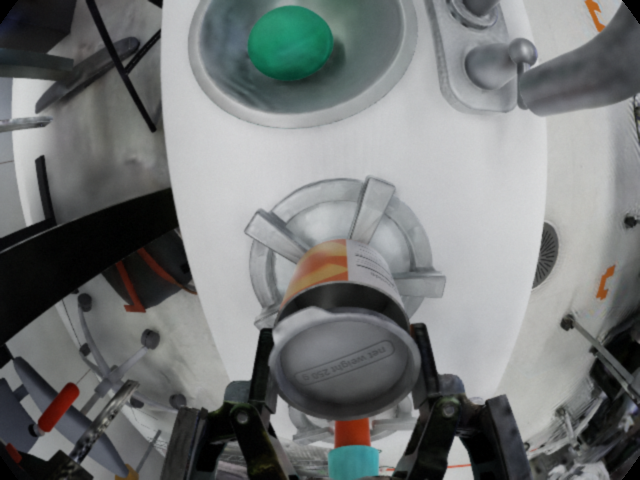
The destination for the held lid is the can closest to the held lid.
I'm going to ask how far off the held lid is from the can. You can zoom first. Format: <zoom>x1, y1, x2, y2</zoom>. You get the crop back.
<zoom>200, 210, 470, 480</zoom>
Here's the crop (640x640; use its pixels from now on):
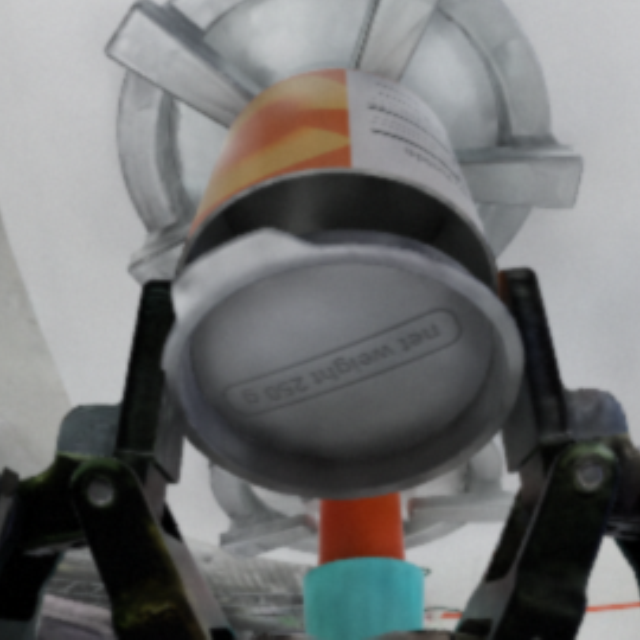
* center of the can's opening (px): (336,311)
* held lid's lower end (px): (342,363)
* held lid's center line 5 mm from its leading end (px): (342,380)
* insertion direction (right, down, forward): [0.07, -0.31, 0.95]
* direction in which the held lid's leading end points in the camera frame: [0.06, -0.27, 0.96]
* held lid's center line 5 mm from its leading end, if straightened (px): (342,381)
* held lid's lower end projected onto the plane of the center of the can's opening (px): (342,334)
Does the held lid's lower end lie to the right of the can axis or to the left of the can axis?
right
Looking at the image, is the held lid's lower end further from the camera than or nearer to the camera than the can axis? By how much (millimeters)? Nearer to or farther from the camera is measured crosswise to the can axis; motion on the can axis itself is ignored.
further, 6 mm
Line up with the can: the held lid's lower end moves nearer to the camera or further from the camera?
nearer
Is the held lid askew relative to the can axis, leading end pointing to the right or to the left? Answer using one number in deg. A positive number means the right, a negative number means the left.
-1
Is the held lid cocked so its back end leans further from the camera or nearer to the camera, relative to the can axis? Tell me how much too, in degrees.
nearer, 2°
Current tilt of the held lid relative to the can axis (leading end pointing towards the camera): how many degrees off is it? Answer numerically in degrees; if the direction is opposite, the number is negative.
-2
